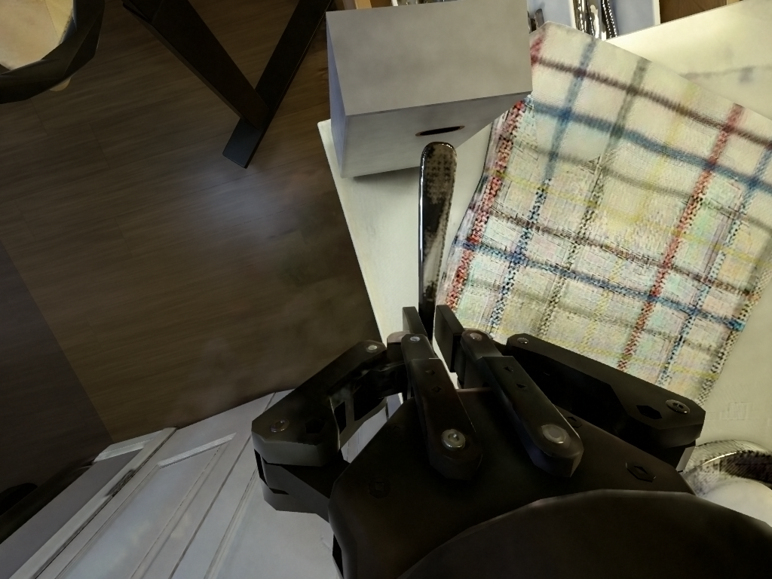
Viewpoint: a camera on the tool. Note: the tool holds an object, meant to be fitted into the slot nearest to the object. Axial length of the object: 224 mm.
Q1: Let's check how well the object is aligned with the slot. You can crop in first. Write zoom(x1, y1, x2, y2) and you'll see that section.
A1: zoom(320, 110, 510, 300)
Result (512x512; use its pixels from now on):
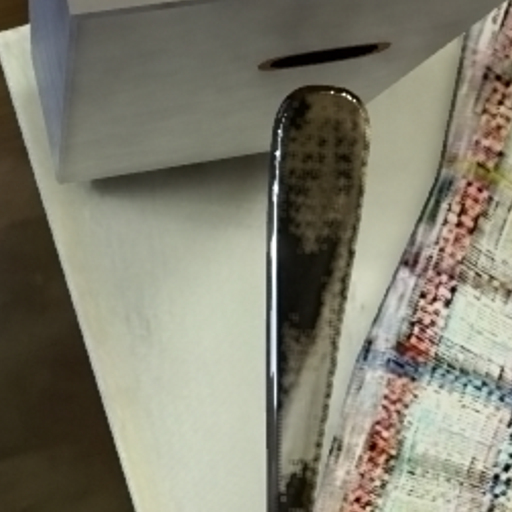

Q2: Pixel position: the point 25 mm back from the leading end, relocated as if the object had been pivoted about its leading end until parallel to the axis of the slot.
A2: (344, 224)

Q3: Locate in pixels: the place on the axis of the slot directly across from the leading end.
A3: (328, 87)

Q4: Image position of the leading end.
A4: (326, 85)

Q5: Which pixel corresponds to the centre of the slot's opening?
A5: (324, 56)

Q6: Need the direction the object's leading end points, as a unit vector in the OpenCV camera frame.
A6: [0.05, -0.96, -0.26]

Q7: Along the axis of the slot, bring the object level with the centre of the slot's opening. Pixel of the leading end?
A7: (322, 54)

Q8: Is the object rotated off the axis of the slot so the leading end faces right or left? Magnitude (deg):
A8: 13° right

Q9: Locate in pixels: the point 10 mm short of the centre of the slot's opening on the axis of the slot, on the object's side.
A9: (331, 113)

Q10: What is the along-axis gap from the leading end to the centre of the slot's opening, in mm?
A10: 5.3
